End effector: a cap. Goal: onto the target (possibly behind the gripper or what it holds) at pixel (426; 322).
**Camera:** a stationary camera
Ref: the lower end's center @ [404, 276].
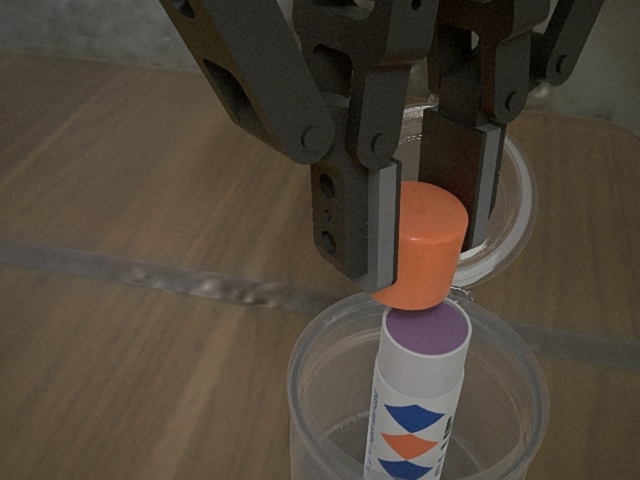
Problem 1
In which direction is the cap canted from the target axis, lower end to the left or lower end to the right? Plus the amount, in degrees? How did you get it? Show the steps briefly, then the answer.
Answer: Lower end at [404, 276]
20 mm back along its center line: [415, 222]
If it were straight, that would be at [410, 222]
The difference has a component of 4.7 px to the right
At about 3.75 px/mm, that's 4.7 / 3.75 = 1.3 mm
Its tail end leans asin(1.3 / 20) = 4° that way, so its lower end points to the left
So: left, 4 degrees
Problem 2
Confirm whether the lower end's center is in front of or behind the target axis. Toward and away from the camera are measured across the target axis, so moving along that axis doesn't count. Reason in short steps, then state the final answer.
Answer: Lower end at [404, 276], target at [426, 322]
Gap along the axis ≈ 6.3 mm
Pushed straight on, it lands at [401, 291]
Its miss has a component of 26.5 px away from the viewer
Scale that way ≈ 2.47 px/mm
Offset = 26.5 / 2.47 = 10.7 mm
So: behind
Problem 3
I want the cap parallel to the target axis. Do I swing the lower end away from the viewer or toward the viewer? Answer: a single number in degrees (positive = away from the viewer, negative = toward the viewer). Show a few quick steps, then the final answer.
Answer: If it were straight, the cap would be seen about 47° from end-on
It's seen about 48° from end-on
Its tail end leans 48 - 47 = 1° away from the viewer, so its lower end points toward the viewer
So: 1
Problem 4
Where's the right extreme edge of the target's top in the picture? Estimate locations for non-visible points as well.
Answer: [472, 330]
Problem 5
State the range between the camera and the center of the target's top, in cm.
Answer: 19.1 cm
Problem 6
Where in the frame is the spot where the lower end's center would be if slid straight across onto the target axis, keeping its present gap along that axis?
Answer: [429, 307]
